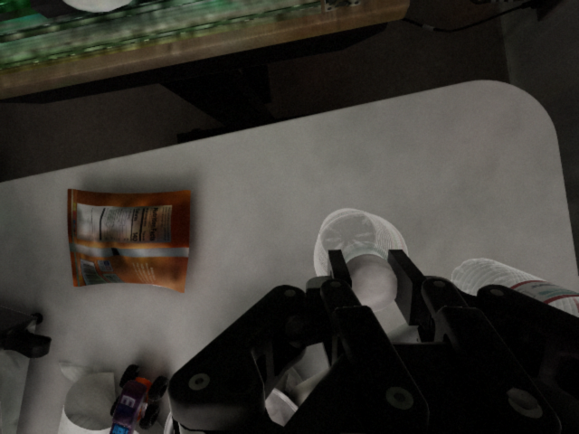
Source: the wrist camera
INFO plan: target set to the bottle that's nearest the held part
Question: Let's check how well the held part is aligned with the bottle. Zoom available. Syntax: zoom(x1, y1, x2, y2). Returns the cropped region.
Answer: zoom(320, 240, 420, 340)
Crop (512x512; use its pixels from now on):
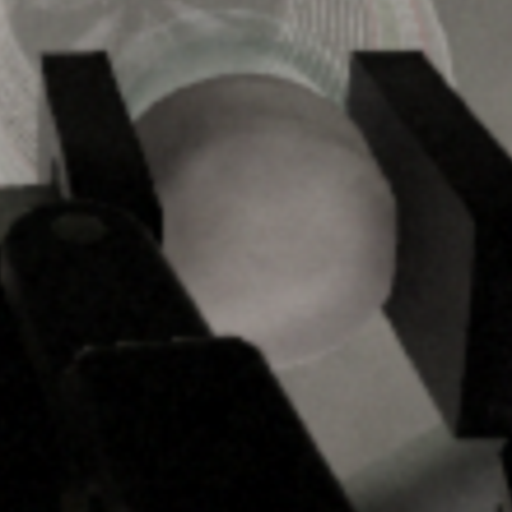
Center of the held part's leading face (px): (237, 197)
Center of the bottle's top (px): (236, 161)
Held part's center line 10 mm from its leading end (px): (259, 249)
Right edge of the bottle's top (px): (371, 165)
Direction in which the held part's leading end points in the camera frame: [0.04, -0.30, 0.95]
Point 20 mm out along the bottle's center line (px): (262, 210)
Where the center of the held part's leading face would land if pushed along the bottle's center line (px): (222, 167)
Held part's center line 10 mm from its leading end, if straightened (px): (250, 224)
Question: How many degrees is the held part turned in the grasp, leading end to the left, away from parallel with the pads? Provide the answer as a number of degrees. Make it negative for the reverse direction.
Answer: 0
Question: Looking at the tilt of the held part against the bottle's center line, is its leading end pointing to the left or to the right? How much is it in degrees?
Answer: 5° left
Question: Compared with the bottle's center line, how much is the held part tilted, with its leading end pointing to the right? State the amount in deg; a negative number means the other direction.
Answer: -5
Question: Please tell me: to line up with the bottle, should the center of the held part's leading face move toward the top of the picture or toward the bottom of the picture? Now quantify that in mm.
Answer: 0.7 mm up
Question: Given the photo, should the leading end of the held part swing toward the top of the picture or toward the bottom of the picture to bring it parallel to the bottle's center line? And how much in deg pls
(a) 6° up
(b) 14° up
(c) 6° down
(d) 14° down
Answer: d
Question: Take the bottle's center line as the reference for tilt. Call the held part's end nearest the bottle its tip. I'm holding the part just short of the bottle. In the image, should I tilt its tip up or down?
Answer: Down
